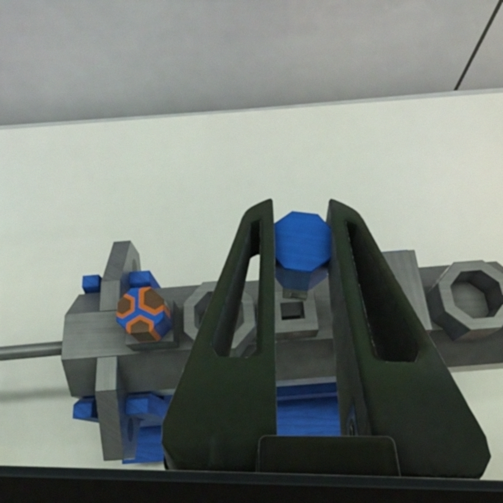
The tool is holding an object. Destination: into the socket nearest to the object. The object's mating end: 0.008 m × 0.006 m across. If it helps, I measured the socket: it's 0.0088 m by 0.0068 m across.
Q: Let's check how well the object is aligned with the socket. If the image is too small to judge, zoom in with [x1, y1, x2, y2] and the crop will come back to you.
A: [240, 250, 340, 350]
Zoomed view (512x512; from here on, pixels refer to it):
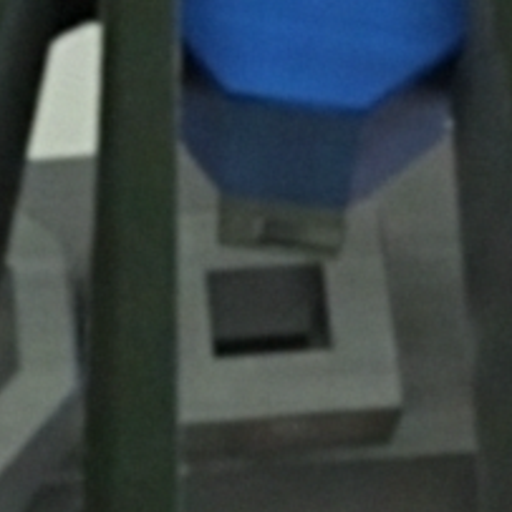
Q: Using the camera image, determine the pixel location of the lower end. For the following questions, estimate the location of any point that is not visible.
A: [283, 210]
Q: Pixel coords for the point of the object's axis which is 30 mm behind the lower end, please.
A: [303, 41]
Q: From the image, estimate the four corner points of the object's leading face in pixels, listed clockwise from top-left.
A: [227, 158], [351, 175], [341, 263], [215, 246]
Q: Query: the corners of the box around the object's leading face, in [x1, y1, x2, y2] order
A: [215, 158, 351, 263]
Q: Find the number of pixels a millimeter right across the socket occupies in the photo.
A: 14.0
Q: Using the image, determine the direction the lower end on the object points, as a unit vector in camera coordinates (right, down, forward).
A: [0.05, 0.38, 0.93]
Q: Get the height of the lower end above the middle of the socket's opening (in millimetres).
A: 20.8 mm
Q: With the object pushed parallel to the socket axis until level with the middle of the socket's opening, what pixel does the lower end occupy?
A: [269, 300]
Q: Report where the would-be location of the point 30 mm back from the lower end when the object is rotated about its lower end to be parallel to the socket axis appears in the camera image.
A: [311, 35]
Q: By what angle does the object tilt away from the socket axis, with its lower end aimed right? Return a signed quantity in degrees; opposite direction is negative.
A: +1
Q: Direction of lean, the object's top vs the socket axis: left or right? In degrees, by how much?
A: Left, 1°
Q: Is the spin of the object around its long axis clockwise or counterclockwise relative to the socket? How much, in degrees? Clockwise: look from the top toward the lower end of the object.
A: Clockwise, 13°
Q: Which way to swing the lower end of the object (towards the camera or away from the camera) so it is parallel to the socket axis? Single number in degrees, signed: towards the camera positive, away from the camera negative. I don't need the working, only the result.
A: +1
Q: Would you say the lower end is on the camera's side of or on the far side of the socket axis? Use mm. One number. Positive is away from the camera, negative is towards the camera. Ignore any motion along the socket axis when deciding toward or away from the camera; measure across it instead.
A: +0.7
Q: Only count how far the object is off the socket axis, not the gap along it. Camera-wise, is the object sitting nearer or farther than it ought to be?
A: farther
